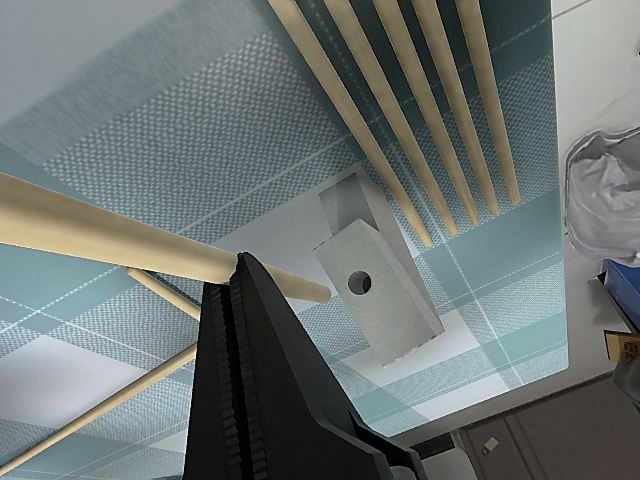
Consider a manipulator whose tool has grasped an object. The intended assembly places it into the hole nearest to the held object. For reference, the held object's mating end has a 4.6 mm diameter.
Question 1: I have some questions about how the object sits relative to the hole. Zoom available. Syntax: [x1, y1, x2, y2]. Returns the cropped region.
[250, 190, 400, 340]
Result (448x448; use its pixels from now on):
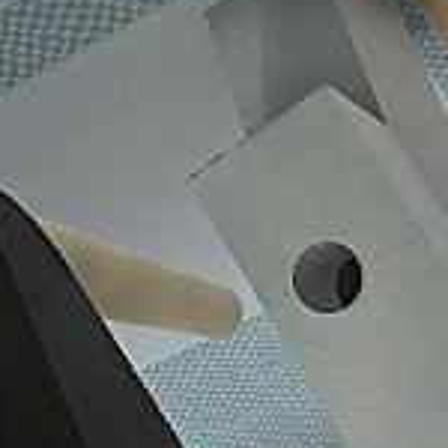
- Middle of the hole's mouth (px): [327, 277]
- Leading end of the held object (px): [221, 312]
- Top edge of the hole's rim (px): [326, 241]
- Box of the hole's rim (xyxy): [292, 241, 362, 313]
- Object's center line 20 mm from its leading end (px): [121, 286]
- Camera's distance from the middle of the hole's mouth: 13.2 cm
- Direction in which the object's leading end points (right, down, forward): [0.34, 0.19, 0.92]
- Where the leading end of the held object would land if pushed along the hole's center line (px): [279, 317]

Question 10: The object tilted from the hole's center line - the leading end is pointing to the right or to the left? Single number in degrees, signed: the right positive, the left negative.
1

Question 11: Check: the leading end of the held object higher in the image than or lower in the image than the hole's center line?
Lower

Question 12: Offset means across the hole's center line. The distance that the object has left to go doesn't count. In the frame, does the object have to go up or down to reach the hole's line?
It has to go up in the frame.

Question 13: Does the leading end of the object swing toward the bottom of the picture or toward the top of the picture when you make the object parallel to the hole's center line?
Up

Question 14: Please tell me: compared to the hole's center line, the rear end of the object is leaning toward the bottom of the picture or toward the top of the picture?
Up

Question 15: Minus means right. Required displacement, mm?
-4.4 mm

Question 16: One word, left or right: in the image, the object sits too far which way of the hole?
left
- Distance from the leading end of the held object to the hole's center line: 5.7 mm
